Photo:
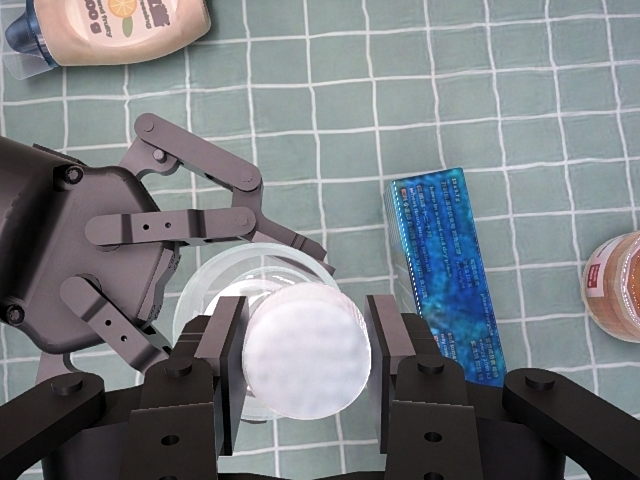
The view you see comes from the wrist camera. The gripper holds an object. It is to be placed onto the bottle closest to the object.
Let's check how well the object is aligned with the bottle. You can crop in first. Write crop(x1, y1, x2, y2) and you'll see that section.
crop(100, 130, 450, 480)
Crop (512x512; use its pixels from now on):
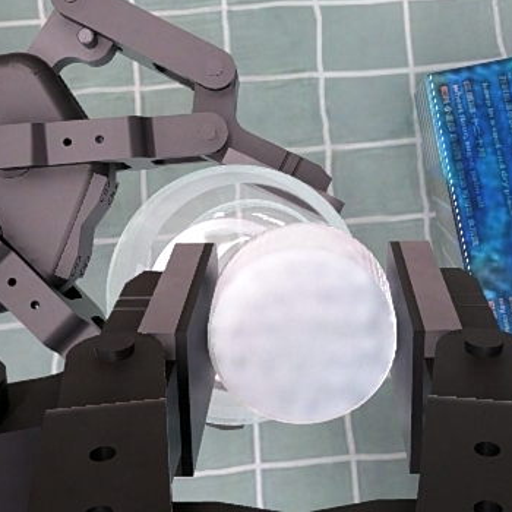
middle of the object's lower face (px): [302, 306]
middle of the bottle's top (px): [222, 301]
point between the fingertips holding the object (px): [303, 309]
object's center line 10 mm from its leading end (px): [302, 331]
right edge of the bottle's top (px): [296, 301]
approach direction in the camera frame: [-0.03, 0.11, 0.99]
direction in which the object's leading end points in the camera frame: [-0.02, -0.24, 0.97]
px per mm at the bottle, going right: 5.7
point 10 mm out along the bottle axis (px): [217, 303]
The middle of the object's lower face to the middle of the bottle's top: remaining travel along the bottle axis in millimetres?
Unclear when looking along the axis: probably 0 to 9 mm. A side view would help.
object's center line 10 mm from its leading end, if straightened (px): [303, 309]
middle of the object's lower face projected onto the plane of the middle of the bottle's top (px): [301, 305]
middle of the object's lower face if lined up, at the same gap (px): [219, 302]
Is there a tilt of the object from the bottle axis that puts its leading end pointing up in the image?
yes
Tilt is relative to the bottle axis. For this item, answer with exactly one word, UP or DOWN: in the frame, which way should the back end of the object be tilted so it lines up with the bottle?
UP
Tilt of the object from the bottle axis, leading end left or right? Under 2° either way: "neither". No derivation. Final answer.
neither
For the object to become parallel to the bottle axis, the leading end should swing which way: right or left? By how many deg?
0°
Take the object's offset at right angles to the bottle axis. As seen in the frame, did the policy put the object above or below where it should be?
Below
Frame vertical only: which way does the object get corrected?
Toward the top
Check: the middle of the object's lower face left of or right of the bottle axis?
right
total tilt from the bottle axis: 20°
